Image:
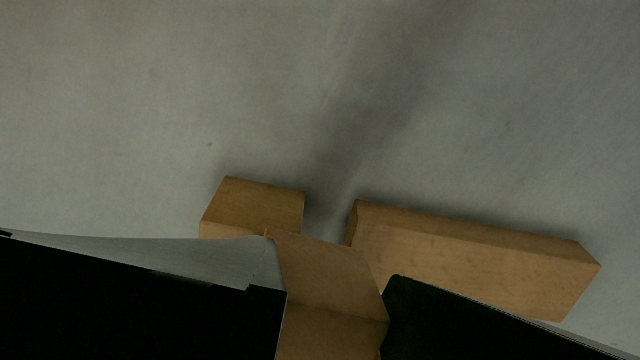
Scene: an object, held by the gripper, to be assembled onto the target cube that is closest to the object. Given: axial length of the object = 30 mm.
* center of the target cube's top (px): [244, 268]
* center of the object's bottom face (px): [301, 280]
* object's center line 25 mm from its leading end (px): [305, 344]
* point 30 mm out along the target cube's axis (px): [218, 354]
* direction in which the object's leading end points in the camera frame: [-0.09, -0.35, 0.93]
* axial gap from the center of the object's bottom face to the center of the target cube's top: 5 mm
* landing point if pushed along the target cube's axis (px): [302, 269]
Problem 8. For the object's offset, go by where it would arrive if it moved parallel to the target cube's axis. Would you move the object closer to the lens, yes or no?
No
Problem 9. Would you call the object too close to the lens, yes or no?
Yes
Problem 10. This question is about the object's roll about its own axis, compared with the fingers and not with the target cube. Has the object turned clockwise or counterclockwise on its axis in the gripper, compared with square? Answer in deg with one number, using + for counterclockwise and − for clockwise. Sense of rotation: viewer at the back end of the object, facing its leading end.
-1
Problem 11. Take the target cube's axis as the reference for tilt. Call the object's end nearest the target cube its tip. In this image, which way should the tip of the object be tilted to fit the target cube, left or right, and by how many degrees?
Right, 4 degrees
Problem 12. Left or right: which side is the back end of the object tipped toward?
Right
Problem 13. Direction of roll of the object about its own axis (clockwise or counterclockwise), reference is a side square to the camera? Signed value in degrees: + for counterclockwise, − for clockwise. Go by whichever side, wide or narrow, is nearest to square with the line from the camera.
-21
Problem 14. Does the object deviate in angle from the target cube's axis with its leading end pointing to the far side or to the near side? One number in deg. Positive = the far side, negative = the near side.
+8
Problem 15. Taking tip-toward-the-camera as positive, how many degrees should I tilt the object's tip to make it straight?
8 degrees
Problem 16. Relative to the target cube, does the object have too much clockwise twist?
Yes.
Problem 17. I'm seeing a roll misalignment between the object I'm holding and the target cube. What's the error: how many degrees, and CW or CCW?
6° CW
